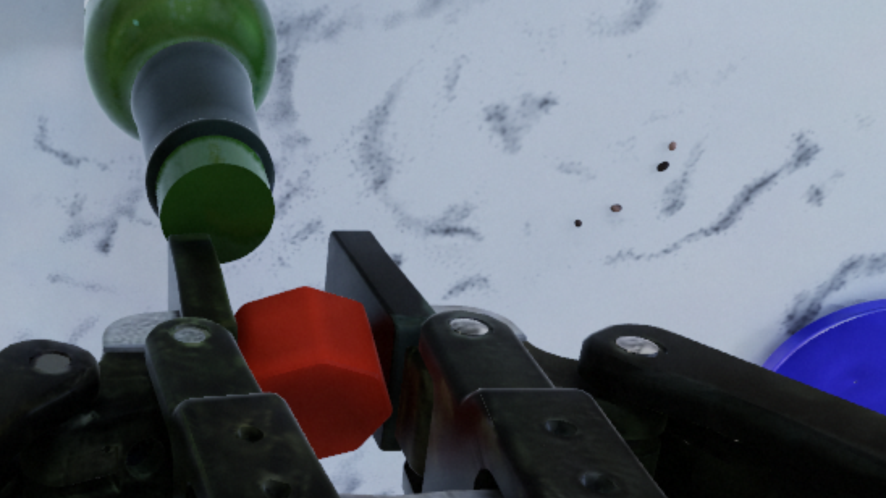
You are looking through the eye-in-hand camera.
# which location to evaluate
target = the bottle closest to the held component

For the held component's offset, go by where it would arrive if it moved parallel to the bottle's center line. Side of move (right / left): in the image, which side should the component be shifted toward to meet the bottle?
Left
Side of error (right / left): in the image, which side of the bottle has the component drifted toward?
Right
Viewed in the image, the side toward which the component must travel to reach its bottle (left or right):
Left
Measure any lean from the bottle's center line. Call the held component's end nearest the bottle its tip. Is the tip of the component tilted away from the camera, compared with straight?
No
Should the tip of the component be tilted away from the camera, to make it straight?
Yes
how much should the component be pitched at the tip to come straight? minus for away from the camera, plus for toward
-10°
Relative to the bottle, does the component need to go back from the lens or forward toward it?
Forward toward the lens, 10.3 mm.
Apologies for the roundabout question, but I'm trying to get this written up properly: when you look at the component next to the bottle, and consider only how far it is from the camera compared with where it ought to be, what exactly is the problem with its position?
It's too far from the camera
